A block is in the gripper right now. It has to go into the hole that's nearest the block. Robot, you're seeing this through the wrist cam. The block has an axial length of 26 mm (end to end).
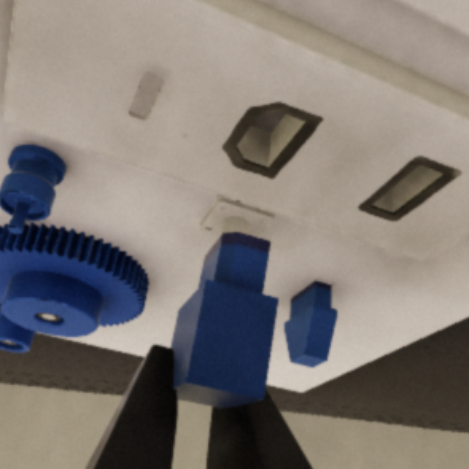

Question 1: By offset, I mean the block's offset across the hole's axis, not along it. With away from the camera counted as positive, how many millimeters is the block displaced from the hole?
-6 mm

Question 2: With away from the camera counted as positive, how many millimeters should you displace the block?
6 mm

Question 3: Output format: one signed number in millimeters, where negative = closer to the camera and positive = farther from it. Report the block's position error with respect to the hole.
-6

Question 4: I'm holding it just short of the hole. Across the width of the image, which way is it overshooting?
To the left.

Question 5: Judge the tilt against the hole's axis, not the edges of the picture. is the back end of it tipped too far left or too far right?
left

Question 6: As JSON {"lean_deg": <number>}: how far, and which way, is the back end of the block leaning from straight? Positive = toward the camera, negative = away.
{"lean_deg": -8}
